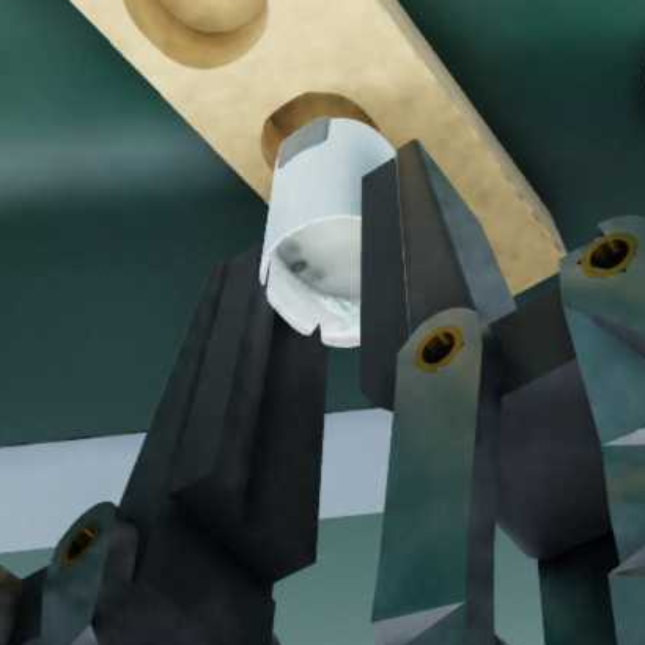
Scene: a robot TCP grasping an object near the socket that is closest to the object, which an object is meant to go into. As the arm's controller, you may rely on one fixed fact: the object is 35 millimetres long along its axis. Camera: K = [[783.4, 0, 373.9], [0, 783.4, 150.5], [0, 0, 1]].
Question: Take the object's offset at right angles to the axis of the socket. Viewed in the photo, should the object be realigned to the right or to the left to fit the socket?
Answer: Left
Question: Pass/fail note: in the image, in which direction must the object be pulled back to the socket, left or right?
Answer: Left
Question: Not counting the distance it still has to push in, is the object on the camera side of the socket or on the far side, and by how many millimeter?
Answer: On the camera side, 6.8 mm.
